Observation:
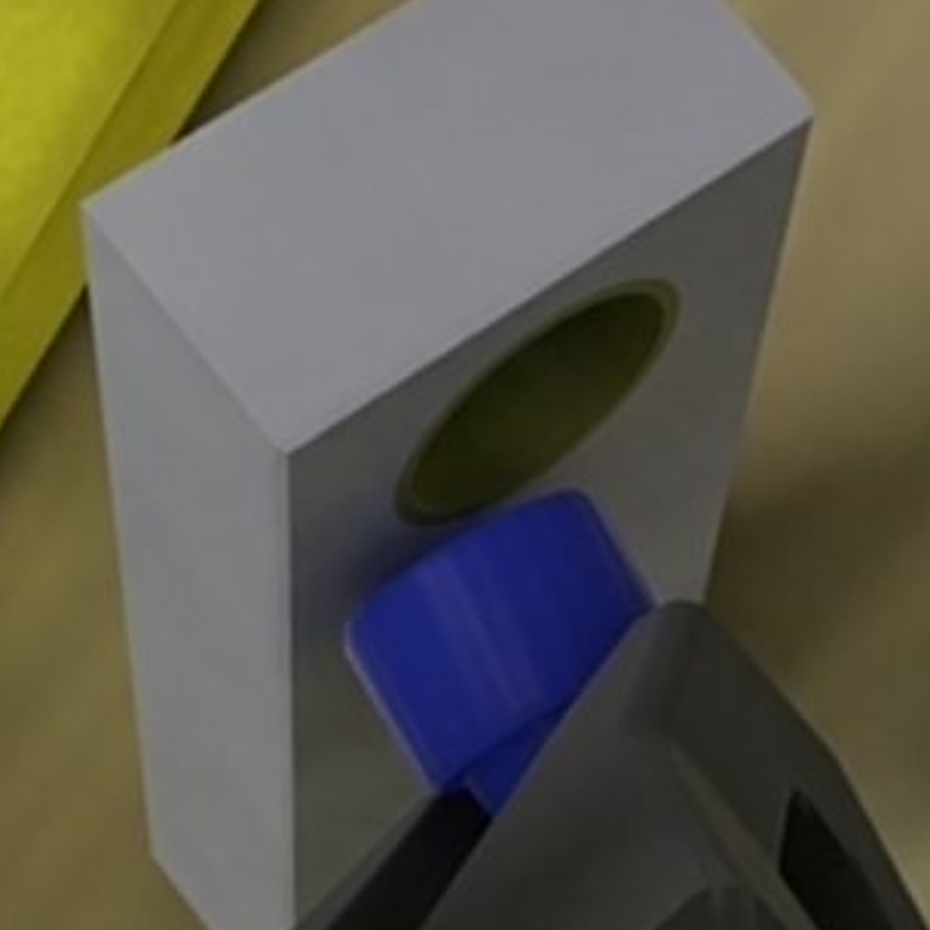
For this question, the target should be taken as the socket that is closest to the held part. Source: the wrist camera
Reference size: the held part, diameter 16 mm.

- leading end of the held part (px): (465, 562)
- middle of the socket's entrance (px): (538, 404)
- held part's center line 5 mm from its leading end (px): (511, 641)
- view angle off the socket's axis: 71°
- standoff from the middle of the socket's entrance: 3 mm
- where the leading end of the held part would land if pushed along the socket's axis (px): (434, 524)

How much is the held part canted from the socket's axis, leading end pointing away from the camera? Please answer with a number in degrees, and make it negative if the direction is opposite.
-8

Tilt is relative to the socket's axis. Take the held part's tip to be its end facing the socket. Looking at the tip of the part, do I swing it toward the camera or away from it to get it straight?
Away

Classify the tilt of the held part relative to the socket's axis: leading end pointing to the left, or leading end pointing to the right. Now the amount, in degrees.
9° right

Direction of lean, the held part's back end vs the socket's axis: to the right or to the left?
left

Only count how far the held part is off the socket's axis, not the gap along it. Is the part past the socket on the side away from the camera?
Yes

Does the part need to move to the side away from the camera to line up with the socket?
No
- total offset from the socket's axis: 9 mm
